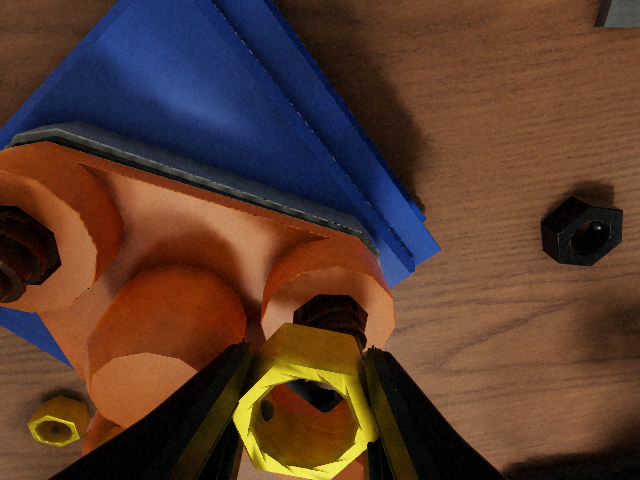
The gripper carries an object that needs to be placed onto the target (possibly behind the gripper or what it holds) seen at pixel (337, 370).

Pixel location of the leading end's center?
(307, 378)

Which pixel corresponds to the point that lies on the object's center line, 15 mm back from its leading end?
(304, 421)

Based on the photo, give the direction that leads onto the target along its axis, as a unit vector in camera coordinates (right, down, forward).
[-0.08, -0.46, 0.88]

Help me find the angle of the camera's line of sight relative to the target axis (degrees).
48°

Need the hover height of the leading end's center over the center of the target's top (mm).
5 mm

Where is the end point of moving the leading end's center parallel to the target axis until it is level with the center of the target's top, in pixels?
(306, 364)

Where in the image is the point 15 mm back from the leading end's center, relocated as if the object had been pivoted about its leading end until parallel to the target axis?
(311, 431)

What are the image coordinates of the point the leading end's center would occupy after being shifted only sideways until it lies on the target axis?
(339, 384)

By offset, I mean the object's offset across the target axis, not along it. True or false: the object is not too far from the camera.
True

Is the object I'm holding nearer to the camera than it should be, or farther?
It's nearer than it should be.

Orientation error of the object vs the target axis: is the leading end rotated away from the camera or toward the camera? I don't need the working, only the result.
away

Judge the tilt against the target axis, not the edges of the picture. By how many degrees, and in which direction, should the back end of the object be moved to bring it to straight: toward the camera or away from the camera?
13°, away from the camera

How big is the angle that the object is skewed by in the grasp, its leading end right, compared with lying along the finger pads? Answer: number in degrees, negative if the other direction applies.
0

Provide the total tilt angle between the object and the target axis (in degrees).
13°
